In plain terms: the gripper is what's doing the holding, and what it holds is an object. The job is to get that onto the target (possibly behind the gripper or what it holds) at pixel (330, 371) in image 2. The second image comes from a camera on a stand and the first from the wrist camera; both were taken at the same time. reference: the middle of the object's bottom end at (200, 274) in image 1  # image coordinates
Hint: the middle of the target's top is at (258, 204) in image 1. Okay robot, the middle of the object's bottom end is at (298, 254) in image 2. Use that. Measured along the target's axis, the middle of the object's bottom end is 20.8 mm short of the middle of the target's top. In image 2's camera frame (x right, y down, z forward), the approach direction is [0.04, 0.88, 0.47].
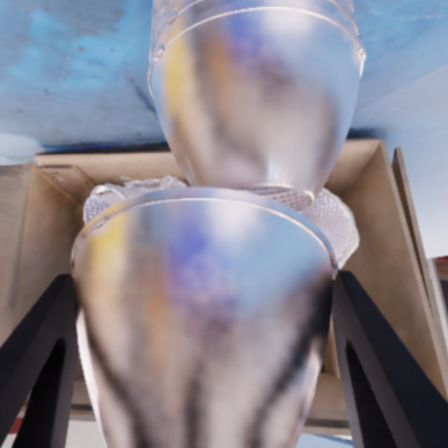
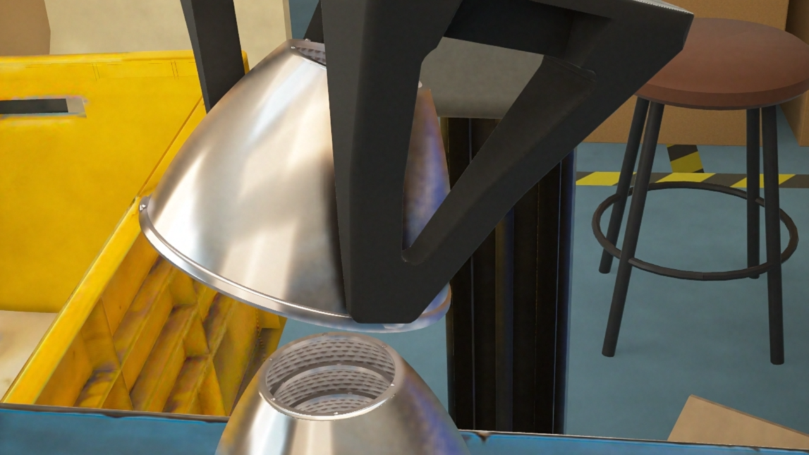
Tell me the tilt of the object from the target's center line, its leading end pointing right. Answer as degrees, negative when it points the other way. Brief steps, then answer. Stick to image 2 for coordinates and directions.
Leading end at (298, 254)
20 mm back along its center line: (323, 172)
If it were straight, that would be at (289, 174)
The difference has a component of 34.3 px right
At about 4.64 px/mm, that's 34.3 / 4.64 = 7.4 mm
Its back end leans asin(7.4 / 20) = 22° that way, so its leading end points left
So: -22
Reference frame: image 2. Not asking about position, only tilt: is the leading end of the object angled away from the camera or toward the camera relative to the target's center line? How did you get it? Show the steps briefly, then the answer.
If it were straight, the object would be seen about 61° from end-on
It's seen about 70° from end-on
Its back end leans 70 - 61 = 9° away from the camera, so its leading end points toward the camera
So: toward
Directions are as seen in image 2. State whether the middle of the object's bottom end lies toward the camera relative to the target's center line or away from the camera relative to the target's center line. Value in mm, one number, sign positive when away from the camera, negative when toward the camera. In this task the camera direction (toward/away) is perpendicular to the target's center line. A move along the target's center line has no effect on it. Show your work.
Image 2: leading end at (298, 254), target at (330, 371)
Image 1: leading end at (200, 274), target at (258, 204)
Let g be the gap along the axis, d the offset away from image 2's camera, and s the offset to the right in image 2
s ≈ -4.6 mm
In image 2 it looks 26.5 mm out along the axis: 0.81 g + 0.58 d + 0.01 s = 26.5
In image 1 it looks -16.9 mm across the axis (right is positive): -0.9 d + 0.43 s = -16.9
Solving: g = 20.9 mm, d = 16.6 mm
So: 16.6
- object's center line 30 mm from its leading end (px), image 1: (198, 394)
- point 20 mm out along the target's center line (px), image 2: (323, 294)
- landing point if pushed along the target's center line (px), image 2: (306, 332)
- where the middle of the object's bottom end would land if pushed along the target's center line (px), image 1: (200, 204)
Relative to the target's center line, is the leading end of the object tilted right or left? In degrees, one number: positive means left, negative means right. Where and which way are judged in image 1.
1
